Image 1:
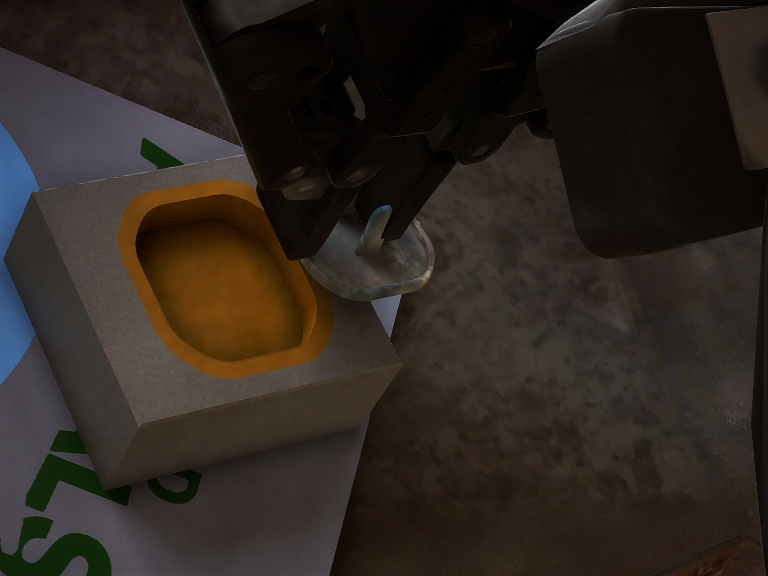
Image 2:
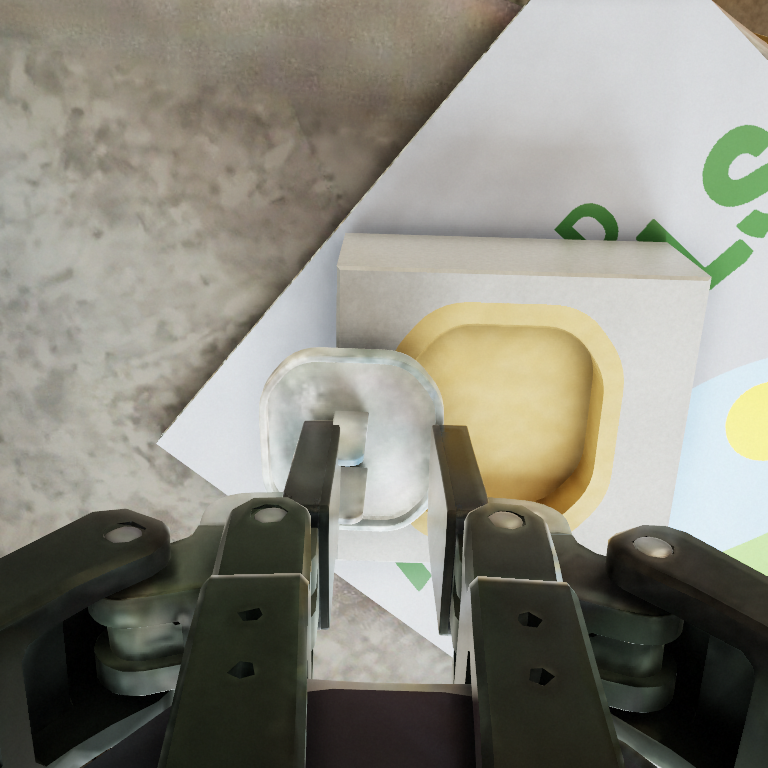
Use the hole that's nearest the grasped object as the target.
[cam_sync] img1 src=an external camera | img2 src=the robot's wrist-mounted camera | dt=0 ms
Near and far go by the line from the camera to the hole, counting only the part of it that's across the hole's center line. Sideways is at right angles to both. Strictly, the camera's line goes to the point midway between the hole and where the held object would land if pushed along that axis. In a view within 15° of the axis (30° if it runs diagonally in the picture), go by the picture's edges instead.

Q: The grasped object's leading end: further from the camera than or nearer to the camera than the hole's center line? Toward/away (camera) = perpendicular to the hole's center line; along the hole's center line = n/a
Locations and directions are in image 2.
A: nearer

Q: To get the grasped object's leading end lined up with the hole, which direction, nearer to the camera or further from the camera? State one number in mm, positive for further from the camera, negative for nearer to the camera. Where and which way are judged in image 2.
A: 5.6

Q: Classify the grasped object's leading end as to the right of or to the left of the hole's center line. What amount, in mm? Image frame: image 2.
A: 29.2 mm left

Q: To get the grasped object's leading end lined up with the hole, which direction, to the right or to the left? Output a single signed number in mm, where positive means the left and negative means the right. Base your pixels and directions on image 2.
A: -29.2

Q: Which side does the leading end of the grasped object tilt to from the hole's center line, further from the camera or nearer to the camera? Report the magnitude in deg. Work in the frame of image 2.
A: 7.9° nearer

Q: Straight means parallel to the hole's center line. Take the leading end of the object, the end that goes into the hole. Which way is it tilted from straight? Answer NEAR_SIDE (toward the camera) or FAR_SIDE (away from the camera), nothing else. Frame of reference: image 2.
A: NEAR_SIDE

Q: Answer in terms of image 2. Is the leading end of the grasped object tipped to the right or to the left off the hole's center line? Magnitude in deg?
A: 1.8° right
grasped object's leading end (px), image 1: (352, 236)
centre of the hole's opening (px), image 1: (226, 275)
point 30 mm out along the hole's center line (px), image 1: (267, 203)
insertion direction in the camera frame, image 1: [-0.36, 0.54, 0.76]
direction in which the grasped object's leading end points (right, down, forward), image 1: [-0.31, 0.66, 0.69]
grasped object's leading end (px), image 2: (351, 438)
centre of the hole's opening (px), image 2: (500, 430)
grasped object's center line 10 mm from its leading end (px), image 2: (348, 469)
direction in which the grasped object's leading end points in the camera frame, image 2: [0.03, -0.50, 0.87]
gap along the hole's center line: 10.6 mm
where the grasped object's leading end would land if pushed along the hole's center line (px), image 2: (354, 415)
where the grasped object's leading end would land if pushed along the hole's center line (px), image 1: (336, 261)

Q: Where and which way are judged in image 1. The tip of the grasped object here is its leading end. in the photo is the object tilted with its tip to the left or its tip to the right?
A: right

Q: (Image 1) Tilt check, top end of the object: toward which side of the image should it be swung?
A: Right
